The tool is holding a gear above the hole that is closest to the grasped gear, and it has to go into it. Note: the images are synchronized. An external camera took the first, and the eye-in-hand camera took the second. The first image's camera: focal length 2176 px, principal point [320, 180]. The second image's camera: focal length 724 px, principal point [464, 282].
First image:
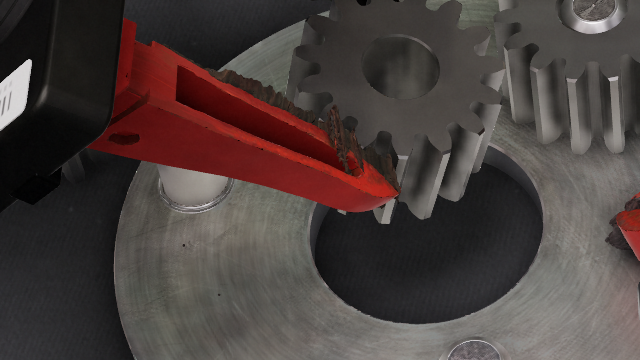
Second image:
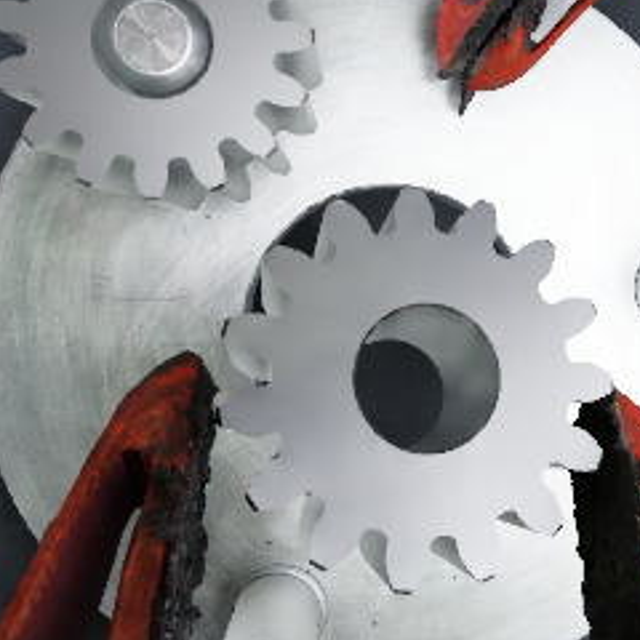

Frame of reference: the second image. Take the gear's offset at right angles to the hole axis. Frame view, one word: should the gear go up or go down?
up
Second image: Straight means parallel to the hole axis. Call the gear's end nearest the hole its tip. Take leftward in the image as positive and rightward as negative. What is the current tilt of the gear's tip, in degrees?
6.7°
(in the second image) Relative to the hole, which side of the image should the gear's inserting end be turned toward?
Right
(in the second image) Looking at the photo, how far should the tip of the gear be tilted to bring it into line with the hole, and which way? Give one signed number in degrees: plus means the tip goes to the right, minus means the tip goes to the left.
6.7°
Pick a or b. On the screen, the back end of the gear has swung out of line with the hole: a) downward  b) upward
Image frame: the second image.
b
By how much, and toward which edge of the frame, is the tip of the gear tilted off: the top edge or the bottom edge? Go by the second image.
14.9° toward the bottom edge
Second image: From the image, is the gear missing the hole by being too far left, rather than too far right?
Yes
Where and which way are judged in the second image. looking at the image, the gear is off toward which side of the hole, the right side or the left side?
the left side
